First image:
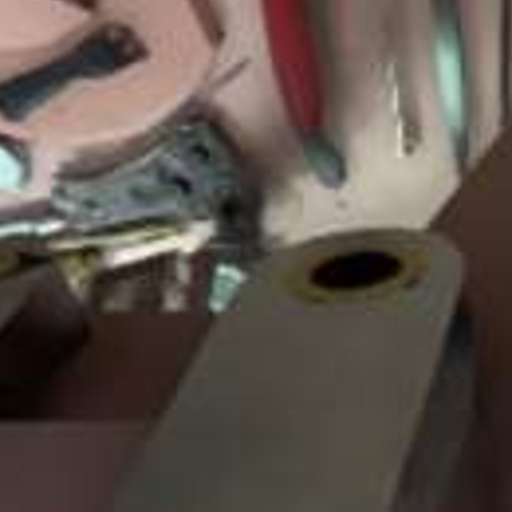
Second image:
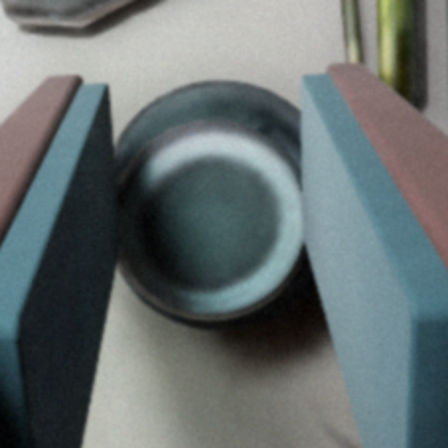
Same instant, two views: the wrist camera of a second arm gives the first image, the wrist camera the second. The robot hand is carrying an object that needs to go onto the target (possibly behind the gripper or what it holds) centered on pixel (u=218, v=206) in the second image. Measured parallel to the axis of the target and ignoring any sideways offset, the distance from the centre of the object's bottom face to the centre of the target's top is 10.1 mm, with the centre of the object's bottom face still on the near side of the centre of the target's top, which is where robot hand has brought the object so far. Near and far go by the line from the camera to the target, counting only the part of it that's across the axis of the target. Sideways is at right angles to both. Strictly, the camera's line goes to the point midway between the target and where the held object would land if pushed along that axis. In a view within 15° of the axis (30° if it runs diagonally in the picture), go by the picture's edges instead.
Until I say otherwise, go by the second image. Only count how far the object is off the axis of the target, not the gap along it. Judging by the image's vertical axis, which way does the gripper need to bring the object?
Up
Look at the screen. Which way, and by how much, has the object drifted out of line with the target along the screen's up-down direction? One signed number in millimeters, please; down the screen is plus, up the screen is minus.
+2 mm
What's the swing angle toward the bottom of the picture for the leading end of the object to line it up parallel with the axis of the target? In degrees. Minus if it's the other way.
6.5
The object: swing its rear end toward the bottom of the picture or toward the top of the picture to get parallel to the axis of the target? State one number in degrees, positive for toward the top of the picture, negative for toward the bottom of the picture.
6.5
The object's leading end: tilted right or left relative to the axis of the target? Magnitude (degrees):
Left, 4.3°
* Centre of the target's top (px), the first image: (231, 273)
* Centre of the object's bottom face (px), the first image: (226, 286)
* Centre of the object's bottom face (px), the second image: (211, 219)
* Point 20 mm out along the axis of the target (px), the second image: (207, 206)
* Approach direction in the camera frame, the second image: [0.07, -0.02, 1.00]
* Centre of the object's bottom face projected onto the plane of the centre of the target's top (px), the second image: (216, 218)
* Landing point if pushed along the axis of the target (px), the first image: (235, 273)
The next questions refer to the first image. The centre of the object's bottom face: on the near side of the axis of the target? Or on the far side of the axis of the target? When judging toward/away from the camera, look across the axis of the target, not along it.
Near side
